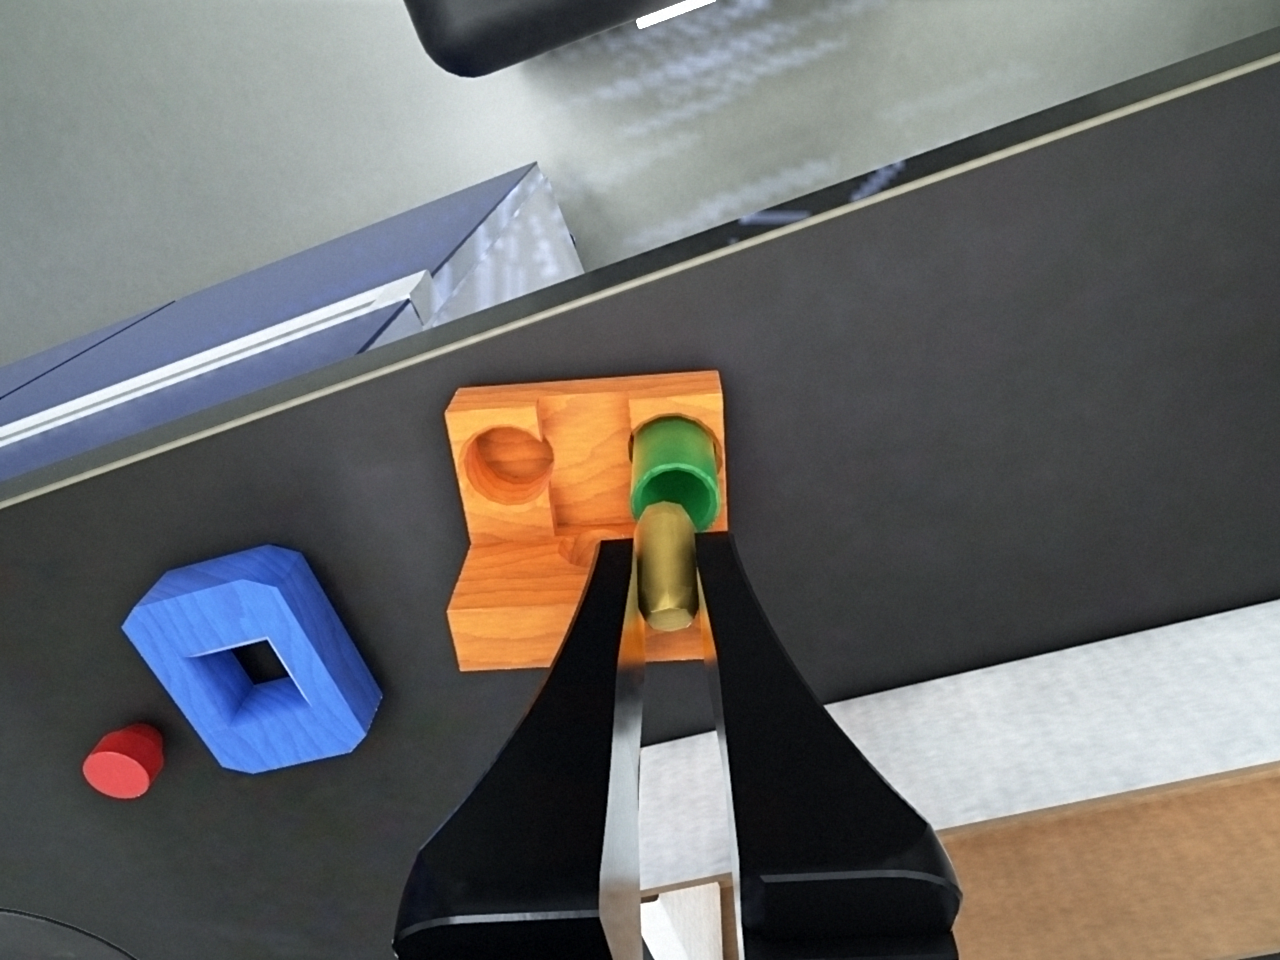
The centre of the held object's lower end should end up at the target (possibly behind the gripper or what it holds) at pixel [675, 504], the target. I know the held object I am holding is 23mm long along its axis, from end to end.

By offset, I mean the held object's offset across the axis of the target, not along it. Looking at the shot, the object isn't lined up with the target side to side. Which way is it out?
Left
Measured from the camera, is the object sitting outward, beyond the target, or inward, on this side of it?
Inward
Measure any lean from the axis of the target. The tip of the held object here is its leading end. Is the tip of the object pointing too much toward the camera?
Yes
